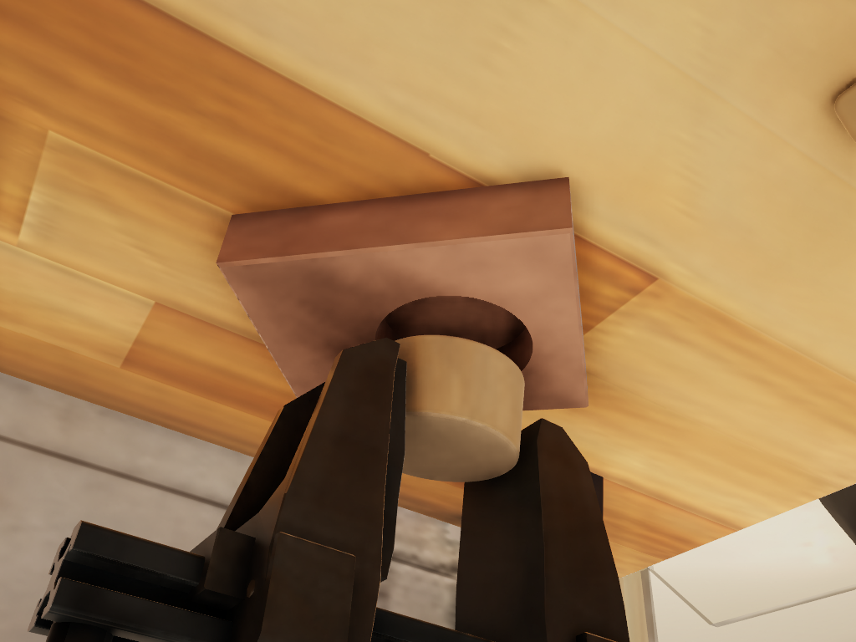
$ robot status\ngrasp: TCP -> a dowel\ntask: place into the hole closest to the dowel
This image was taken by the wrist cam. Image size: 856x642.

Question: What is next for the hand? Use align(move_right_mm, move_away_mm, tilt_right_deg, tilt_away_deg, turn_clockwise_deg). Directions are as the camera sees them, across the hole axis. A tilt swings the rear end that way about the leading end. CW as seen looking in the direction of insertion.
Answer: align(0.8, -2.9, 4, -6, 0)
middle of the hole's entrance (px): (453, 347)
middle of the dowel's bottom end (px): (447, 375)
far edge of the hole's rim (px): (450, 391)
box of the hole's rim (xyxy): [375, 295, 532, 391]
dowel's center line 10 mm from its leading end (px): (440, 426)
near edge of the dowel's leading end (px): (449, 334)
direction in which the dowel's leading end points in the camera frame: [0.13, -0.83, 0.54]
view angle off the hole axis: 53 deg
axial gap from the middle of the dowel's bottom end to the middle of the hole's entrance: 3.9 mm
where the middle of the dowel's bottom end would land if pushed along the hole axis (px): (448, 356)
